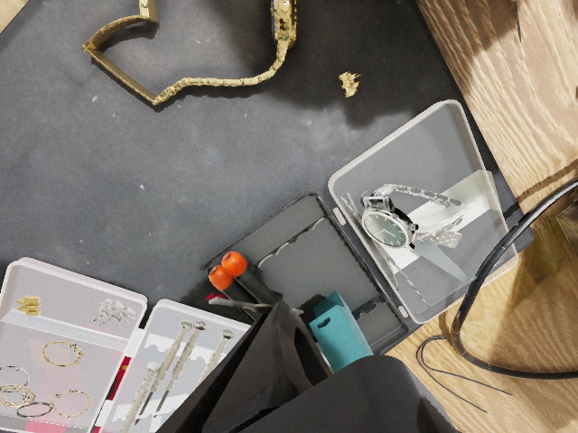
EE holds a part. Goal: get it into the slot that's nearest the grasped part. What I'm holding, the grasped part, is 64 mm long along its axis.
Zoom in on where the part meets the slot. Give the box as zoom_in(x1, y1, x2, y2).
zoom_in(260, 280, 360, 380)
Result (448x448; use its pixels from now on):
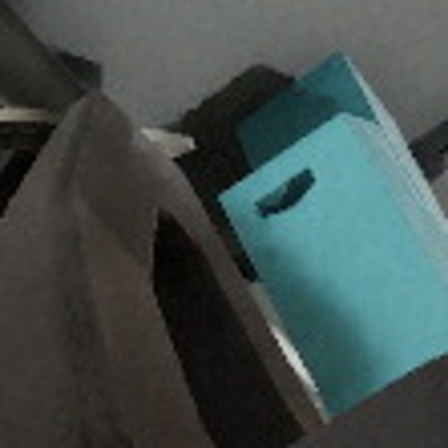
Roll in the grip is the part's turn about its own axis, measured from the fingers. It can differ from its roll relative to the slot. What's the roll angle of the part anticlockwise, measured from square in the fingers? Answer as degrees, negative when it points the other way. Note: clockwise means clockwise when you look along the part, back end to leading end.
-11
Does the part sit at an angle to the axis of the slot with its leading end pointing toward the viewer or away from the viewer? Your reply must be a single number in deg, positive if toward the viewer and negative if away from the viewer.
0
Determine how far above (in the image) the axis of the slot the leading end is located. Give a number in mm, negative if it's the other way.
+2.3
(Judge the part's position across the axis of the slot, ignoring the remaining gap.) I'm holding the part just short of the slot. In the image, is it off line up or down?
up
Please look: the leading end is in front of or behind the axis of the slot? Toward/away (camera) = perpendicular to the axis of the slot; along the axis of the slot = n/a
Behind
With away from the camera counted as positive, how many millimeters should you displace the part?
-8.2 mm
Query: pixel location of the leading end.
x=170, y=154
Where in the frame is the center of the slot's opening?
x=286, y=196
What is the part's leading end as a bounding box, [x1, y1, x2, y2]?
[143, 138, 198, 170]
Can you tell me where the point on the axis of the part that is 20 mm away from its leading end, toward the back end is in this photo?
x=83, y=140
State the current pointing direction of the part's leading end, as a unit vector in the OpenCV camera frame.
[0.46, 0.34, 0.82]
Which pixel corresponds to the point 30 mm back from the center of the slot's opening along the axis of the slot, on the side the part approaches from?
x=178, y=179
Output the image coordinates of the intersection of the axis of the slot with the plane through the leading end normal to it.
x=235, y=188
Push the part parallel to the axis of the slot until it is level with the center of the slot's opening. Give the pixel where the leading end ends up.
x=226, y=164
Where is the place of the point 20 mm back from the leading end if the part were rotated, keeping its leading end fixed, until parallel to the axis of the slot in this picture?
x=84, y=137
